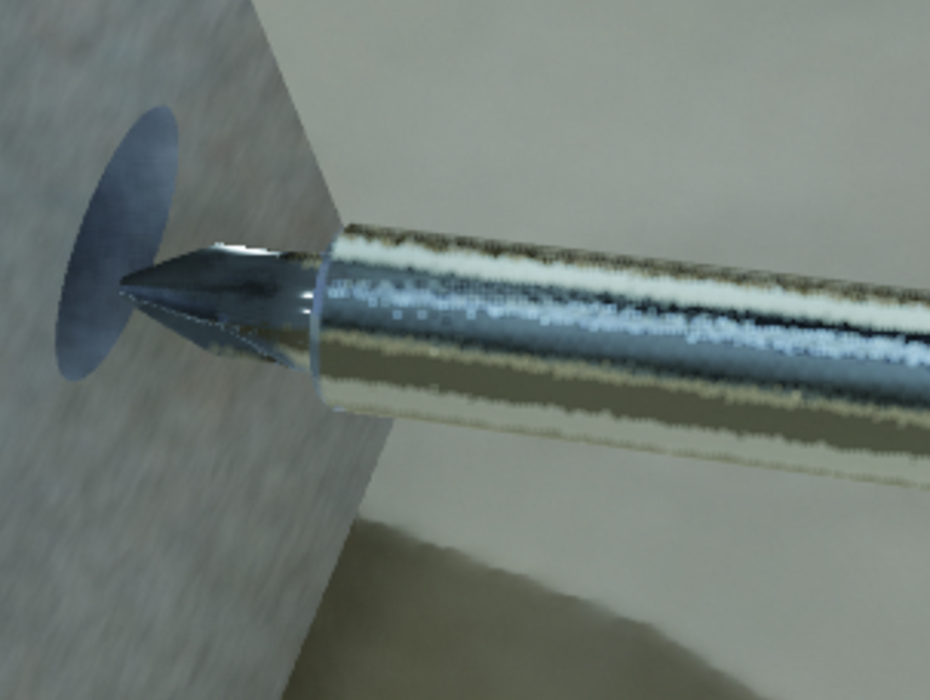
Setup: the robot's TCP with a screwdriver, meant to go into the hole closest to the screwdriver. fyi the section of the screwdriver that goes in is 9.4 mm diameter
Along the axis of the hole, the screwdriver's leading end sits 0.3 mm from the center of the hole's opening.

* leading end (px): (121, 288)
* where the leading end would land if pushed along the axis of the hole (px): (115, 286)
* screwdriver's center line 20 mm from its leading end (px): (512, 337)
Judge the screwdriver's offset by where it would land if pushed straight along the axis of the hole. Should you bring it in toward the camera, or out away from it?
In toward the camera
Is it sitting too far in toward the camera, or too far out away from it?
Too far out away from it
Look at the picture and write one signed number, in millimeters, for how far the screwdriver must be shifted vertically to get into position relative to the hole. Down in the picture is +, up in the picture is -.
-2 mm
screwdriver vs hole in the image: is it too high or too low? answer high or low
low
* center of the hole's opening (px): (118, 244)
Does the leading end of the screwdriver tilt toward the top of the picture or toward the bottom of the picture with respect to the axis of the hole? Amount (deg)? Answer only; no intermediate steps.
12 degrees down
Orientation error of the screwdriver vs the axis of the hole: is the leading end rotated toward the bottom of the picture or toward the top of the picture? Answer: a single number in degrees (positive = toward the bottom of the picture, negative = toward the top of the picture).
12
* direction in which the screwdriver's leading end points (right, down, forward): [-0.89, -0.08, 0.45]
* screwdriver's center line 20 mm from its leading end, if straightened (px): (494, 422)
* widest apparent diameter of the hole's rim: 291 px
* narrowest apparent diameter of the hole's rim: 81 px
